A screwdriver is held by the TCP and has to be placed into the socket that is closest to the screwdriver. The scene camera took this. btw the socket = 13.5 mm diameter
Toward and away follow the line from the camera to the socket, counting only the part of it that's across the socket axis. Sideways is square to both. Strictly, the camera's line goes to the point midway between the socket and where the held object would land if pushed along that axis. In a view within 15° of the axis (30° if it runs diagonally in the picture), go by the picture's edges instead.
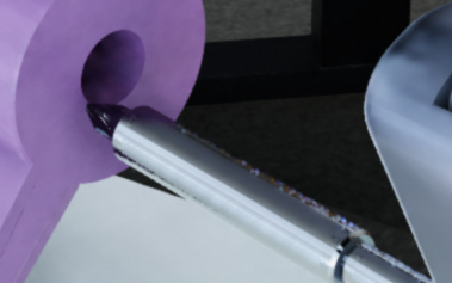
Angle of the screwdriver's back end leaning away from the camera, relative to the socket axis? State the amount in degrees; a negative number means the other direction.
0

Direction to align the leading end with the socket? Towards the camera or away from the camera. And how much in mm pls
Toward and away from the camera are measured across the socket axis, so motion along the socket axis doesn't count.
away, 1.7 mm

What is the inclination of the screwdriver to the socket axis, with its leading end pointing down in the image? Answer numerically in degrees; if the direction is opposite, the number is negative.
0

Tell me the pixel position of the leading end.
(87, 105)

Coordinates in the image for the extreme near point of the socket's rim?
(88, 54)

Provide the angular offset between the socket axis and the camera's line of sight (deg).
48°

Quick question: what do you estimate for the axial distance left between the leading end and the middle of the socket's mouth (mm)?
0.7 mm

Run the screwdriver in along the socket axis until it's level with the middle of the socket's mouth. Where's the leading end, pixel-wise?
(85, 103)

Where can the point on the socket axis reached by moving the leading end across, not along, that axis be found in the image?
(116, 70)
